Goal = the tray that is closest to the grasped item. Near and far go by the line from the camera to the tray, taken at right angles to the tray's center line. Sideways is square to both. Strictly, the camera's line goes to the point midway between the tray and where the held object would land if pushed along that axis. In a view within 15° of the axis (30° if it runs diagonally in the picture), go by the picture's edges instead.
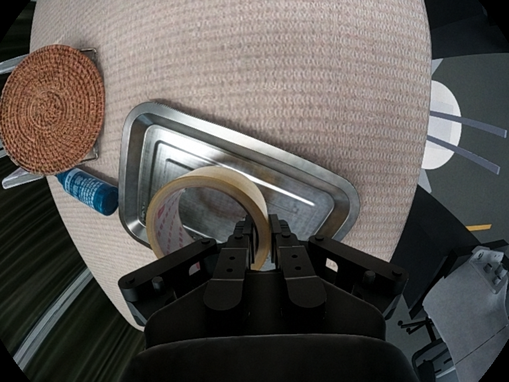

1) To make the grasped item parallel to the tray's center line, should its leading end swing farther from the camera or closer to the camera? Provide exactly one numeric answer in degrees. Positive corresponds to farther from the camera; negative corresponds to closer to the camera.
-14

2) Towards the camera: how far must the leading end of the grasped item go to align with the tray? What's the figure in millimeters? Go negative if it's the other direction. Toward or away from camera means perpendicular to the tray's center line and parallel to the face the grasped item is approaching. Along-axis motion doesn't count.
-18

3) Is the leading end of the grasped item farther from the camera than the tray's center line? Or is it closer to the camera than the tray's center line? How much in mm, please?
closer, 18 mm

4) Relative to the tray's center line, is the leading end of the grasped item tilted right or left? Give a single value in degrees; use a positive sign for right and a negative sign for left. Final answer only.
0

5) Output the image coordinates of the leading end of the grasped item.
(216, 213)

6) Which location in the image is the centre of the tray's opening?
(214, 220)

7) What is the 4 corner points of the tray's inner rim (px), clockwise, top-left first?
(133, 107), (357, 197), (281, 296), (125, 230)

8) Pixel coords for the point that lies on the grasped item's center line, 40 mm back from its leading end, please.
(207, 232)

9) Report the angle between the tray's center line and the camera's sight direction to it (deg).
39°

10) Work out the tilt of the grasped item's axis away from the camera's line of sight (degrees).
23°

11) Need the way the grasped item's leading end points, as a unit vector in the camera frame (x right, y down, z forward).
[0.01, -0.24, 0.97]

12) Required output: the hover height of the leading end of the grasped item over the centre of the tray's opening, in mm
12 mm

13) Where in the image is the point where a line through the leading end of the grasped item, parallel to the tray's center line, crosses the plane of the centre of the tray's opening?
(220, 207)

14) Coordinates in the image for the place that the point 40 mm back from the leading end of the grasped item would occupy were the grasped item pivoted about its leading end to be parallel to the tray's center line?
(202, 240)
